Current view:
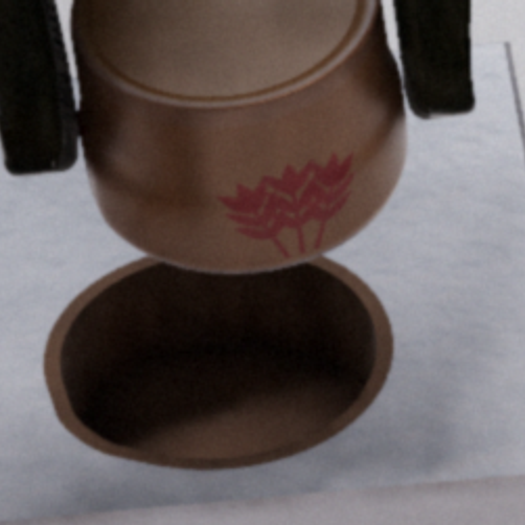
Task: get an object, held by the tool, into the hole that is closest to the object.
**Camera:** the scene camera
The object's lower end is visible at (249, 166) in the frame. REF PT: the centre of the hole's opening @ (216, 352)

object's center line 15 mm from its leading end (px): (232, 59)
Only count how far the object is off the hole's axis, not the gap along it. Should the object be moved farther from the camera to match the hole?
Yes
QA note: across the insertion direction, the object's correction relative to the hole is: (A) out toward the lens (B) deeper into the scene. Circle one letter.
B
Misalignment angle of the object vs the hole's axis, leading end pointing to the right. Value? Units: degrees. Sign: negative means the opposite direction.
3
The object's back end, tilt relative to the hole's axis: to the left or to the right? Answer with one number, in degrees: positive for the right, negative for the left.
-3
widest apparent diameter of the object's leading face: 319 px
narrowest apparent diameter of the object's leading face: 215 px
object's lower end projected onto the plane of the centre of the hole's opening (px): (263, 361)
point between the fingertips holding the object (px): (244, 134)
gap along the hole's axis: 0.0267 m
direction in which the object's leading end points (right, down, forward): [0.06, 0.66, 0.75]
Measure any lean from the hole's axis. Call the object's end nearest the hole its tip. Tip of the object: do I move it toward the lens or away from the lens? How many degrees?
Toward the lens, 5°
